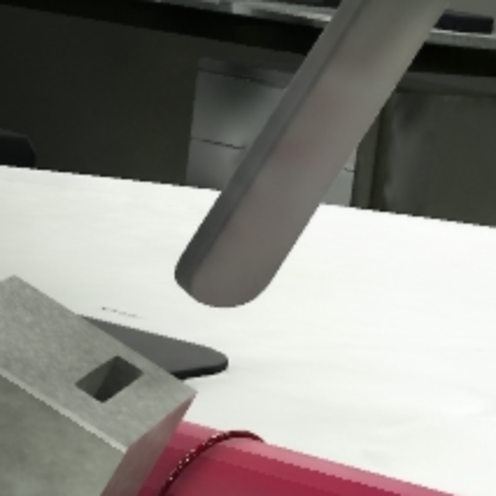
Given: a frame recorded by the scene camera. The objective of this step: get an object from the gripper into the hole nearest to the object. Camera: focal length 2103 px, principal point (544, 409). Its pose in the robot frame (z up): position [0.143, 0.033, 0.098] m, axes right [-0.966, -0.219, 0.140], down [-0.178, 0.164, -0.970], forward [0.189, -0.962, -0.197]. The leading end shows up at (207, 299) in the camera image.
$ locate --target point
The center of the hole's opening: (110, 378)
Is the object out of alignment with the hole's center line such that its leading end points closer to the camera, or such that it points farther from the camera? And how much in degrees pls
0°
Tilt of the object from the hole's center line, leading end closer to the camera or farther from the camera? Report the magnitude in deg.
0°
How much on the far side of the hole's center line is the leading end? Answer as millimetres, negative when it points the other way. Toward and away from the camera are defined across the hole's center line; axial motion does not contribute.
-2.9
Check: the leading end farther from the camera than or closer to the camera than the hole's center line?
Closer
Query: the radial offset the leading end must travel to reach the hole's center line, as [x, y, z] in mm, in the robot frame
[5.1, -1.4, 2.3]
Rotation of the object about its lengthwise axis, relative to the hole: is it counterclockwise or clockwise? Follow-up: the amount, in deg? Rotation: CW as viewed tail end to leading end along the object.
25° clockwise
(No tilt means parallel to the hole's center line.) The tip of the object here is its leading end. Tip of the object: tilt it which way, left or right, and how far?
2° to the right
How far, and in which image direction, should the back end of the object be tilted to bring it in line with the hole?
2° to the left
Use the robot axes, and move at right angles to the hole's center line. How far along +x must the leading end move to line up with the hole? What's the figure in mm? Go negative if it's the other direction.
5.1
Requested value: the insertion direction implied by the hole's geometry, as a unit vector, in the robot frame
[0.41, 0.00, -0.91]
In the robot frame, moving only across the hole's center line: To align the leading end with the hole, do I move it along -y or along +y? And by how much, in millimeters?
1.4 mm -y
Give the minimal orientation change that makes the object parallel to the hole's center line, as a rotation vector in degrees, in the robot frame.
[-1, 2, 0]
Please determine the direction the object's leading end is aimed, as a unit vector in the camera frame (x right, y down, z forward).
[-0.56, 0.79, 0.24]
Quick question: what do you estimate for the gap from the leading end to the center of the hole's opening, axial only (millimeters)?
15.5
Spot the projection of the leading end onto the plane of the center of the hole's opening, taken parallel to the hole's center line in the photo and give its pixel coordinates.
(143, 407)
